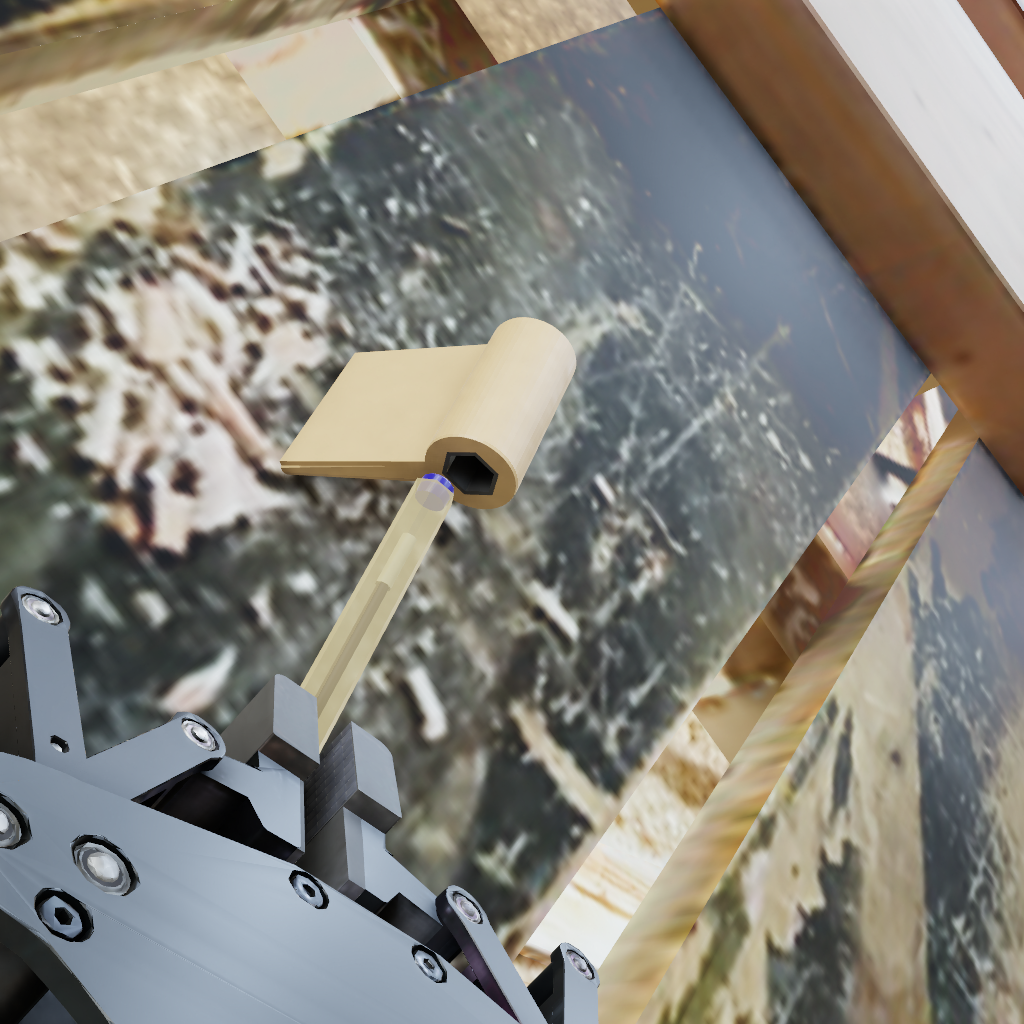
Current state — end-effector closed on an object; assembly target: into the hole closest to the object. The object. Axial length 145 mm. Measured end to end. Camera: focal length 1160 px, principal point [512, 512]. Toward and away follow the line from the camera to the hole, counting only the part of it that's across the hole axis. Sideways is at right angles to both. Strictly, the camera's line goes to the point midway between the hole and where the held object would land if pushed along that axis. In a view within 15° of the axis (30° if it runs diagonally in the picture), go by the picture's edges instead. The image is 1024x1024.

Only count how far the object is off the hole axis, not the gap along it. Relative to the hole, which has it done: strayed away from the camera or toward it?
toward

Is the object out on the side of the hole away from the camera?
No

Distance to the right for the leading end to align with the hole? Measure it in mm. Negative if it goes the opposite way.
3.9

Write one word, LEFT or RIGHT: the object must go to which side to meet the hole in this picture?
RIGHT

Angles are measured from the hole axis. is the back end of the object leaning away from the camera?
yes

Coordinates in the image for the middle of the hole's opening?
[469, 473]

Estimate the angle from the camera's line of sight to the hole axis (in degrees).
49.1

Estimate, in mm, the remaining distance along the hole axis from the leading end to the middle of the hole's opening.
6.8 mm

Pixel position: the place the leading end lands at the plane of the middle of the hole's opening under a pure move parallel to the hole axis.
[453, 456]
